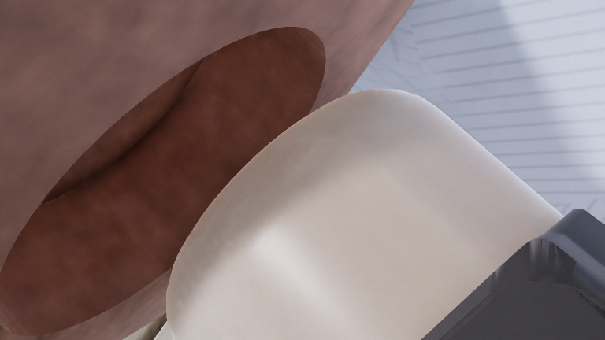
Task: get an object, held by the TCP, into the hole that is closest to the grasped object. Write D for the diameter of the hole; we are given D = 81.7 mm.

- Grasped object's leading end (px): [269, 187]
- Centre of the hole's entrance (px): [181, 189]
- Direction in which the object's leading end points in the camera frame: [-0.69, -0.68, 0.25]
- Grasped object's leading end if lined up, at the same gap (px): [208, 218]
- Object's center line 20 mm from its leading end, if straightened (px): [332, 250]
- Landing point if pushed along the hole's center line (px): [245, 163]

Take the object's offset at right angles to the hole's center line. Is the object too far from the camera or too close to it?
Too far from the camera, by 17 mm.

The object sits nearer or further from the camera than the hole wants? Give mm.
Further, 17 mm.

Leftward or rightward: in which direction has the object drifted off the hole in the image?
Rightward

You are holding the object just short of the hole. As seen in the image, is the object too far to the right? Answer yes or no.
Yes

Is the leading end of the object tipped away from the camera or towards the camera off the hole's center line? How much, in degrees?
1° away

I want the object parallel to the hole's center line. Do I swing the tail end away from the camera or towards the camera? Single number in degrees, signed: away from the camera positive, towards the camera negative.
+1
